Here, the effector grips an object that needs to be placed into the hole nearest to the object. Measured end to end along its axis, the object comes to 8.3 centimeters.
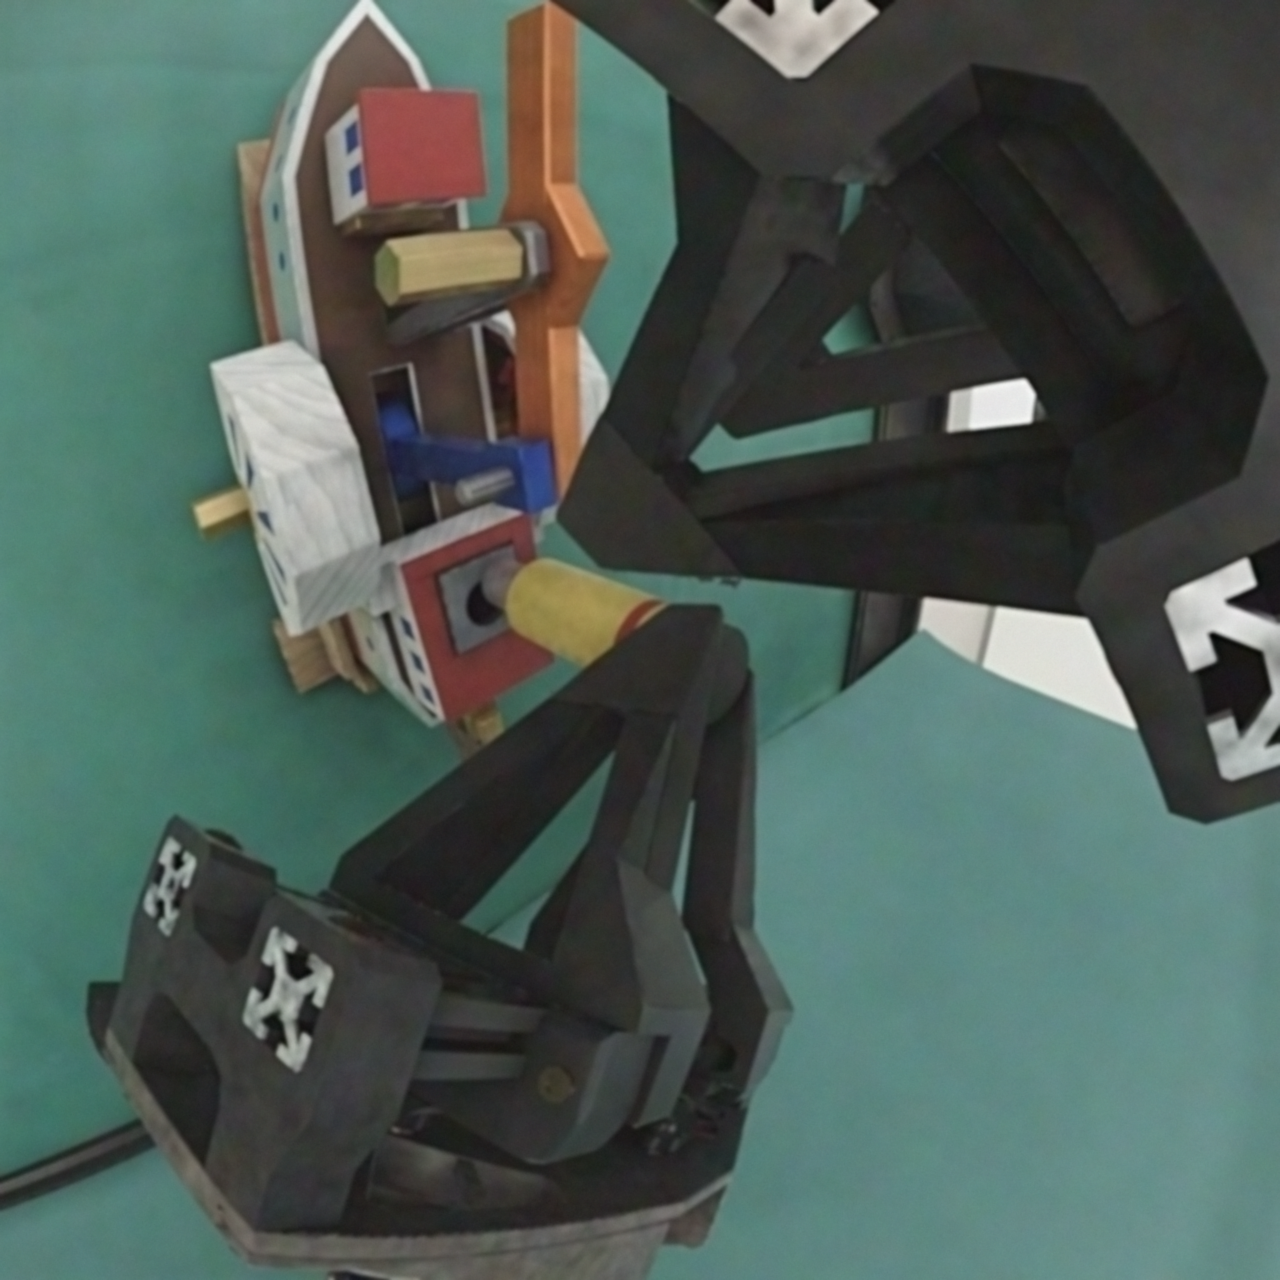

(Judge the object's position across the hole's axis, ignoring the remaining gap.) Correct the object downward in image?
Yes
